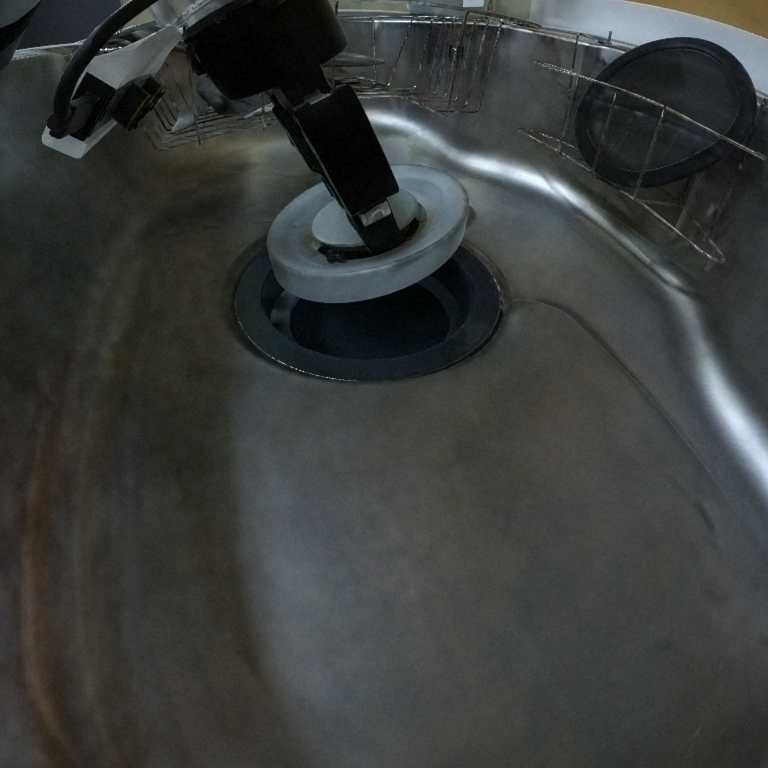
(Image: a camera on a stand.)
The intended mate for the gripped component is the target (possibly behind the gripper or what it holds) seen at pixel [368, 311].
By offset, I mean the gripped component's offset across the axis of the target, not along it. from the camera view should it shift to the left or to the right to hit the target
to the right
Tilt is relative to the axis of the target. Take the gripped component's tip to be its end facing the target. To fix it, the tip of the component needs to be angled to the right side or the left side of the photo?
It needs to be angled to the left side.
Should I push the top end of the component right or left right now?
Right
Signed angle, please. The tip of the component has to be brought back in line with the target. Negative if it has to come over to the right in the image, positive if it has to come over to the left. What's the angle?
14°
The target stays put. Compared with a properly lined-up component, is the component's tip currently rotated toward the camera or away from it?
The tip is rotated 6° away from the camera.
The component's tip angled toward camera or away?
away
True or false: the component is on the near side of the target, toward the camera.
False
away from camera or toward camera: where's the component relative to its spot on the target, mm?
away from camera, 28.9 mm
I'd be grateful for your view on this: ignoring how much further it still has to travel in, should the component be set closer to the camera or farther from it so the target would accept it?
closer
